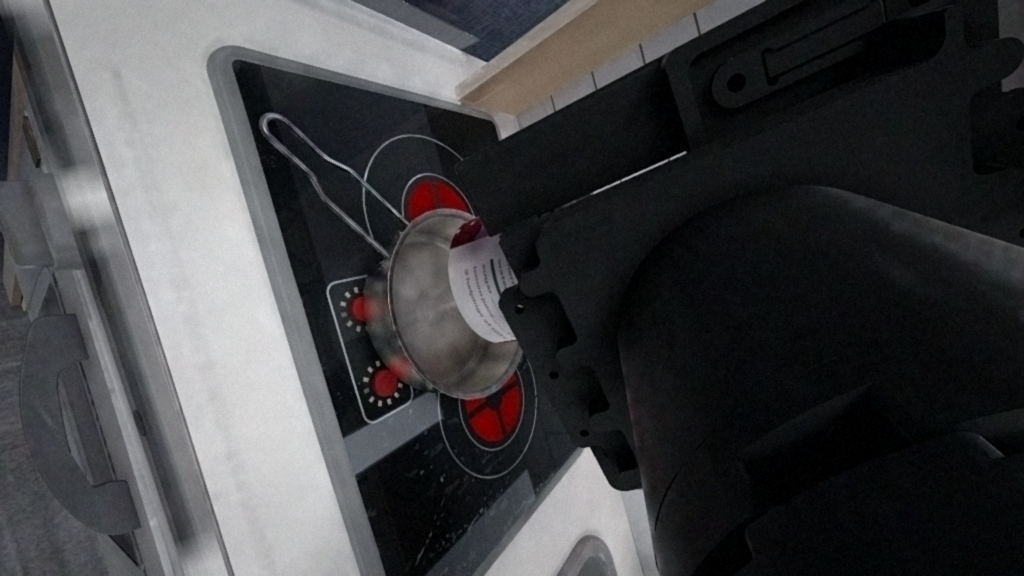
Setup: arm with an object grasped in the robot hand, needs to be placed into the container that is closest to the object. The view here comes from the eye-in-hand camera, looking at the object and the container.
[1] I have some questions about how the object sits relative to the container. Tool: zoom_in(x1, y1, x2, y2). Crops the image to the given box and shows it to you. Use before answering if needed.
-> zoom_in(260, 100, 680, 520)
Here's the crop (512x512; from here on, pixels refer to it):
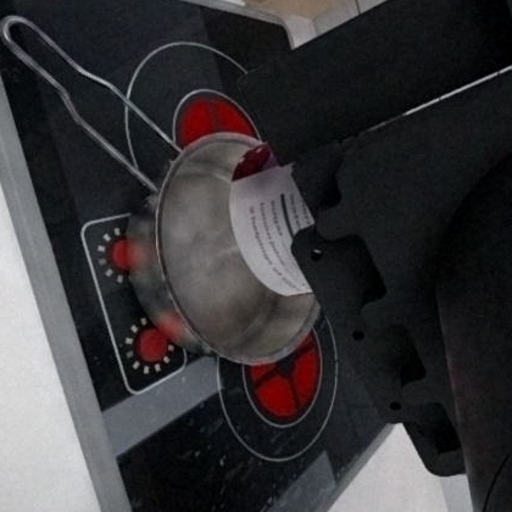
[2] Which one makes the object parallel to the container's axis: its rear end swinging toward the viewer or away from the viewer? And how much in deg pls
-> 1° toward
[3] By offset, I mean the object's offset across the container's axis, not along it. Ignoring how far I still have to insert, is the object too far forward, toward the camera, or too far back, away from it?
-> It's too far back.
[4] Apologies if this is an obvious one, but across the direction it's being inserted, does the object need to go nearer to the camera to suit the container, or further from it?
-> nearer
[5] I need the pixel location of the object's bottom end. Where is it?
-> [285, 219]
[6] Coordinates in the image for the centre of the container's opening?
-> [256, 244]
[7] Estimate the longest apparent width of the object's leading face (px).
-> 156
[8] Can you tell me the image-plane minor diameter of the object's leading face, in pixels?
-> 96
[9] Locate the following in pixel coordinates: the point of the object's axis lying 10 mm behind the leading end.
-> [304, 213]
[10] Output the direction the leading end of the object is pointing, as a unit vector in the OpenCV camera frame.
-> [-0.79, 0.19, 0.58]
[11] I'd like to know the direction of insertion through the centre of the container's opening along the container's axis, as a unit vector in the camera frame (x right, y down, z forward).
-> [-0.78, 0.20, 0.60]
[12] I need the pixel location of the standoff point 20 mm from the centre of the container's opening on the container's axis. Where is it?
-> [292, 235]
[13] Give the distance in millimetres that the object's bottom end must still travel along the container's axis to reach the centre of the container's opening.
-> 15 mm
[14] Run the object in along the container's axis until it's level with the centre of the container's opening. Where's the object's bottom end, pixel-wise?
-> [258, 226]
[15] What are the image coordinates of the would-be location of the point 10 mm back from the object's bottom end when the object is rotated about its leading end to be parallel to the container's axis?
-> [304, 213]
